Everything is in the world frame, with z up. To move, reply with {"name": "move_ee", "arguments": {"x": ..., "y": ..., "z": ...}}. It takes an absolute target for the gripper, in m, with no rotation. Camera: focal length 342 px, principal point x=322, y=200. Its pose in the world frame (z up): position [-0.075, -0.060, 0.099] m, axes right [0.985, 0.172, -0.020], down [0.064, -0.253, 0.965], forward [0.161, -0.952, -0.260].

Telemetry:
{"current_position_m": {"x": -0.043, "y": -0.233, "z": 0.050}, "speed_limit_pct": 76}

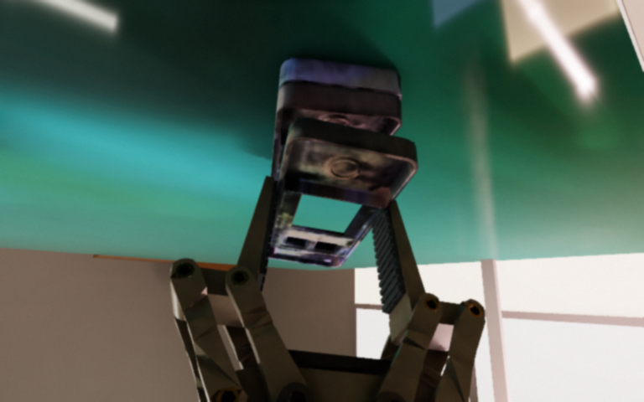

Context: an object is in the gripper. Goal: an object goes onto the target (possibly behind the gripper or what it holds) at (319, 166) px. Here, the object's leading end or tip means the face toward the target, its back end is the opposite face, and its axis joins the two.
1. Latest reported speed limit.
76%
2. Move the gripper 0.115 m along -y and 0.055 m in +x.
{"name": "move_ee", "arguments": {"x": 0.012, "y": -0.348, "z": 0.050}}
